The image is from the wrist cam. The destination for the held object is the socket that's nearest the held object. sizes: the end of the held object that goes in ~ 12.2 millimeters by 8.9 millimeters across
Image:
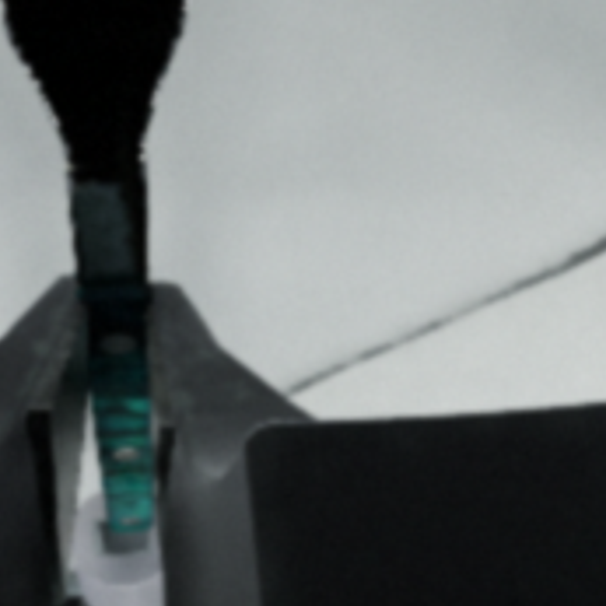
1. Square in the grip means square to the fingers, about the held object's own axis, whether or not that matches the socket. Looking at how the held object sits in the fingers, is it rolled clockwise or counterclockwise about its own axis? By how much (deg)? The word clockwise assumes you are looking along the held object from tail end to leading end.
counterclockwise, 5°
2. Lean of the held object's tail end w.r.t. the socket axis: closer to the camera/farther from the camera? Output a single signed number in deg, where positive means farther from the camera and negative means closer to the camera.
-2
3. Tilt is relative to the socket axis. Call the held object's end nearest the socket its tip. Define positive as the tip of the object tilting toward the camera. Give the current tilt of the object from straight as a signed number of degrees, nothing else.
-2
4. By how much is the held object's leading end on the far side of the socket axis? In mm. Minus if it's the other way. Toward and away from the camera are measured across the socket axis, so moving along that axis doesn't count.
3.7
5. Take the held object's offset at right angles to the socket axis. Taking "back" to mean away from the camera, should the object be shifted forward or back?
forward
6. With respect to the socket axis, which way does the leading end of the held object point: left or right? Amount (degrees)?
left, 1°
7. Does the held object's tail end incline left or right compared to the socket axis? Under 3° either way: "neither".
neither
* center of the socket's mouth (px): (121, 536)
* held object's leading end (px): (130, 519)
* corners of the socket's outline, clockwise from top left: (97, 521), (144, 518), (146, 550), (98, 553)
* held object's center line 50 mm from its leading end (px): (124, 449)
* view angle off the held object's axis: 19°
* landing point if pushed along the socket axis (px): (130, 522)
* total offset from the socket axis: 4.7 mm
